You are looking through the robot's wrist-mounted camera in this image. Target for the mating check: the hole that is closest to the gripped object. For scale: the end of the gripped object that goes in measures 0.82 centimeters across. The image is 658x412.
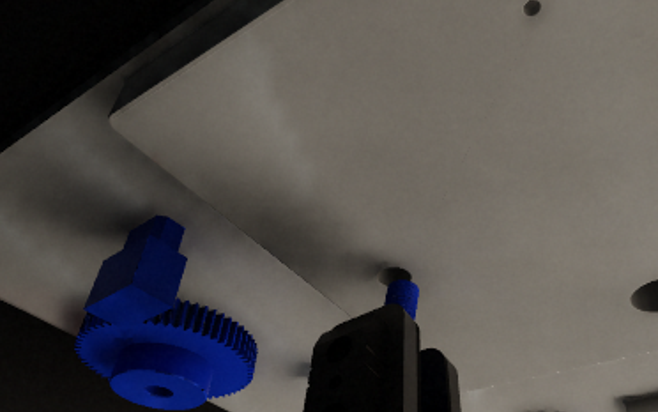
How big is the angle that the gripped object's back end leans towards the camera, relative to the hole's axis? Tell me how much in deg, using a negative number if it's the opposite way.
4.7
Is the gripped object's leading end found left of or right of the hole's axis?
Right
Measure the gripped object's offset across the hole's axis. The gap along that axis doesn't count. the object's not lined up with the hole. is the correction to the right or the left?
to the left
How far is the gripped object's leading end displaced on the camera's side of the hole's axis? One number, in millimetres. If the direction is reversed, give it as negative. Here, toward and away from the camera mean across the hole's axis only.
2
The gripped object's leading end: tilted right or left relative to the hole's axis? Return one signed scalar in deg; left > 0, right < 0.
-7.8
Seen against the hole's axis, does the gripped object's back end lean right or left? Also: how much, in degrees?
Left, 7.8 degrees
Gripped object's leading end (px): (403, 289)
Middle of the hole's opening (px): (394, 277)
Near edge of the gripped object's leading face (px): (403, 279)
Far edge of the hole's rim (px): (394, 287)
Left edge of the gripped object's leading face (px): (387, 287)
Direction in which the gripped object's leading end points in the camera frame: [0.18, -0.73, 0.66]
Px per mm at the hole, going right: 3.8
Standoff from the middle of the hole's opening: 5 mm
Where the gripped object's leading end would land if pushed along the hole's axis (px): (403, 272)
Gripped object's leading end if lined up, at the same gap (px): (393, 294)
